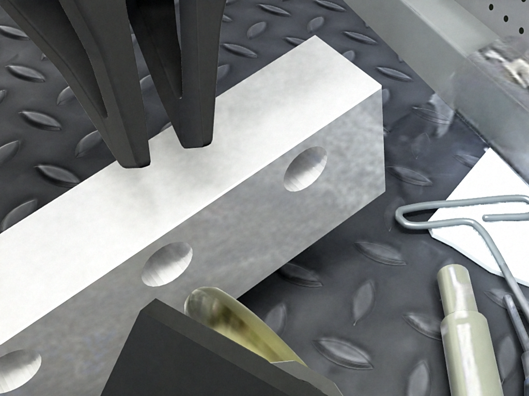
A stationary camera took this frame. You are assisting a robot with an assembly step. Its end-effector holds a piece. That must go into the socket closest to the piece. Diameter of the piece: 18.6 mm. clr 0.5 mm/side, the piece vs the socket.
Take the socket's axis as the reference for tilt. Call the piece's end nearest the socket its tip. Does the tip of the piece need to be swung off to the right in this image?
Yes.
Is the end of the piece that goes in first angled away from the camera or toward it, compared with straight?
away
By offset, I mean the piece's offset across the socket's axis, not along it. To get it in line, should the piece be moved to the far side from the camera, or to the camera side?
To the camera side, 4.7 mm.
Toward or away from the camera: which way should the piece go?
Toward the camera
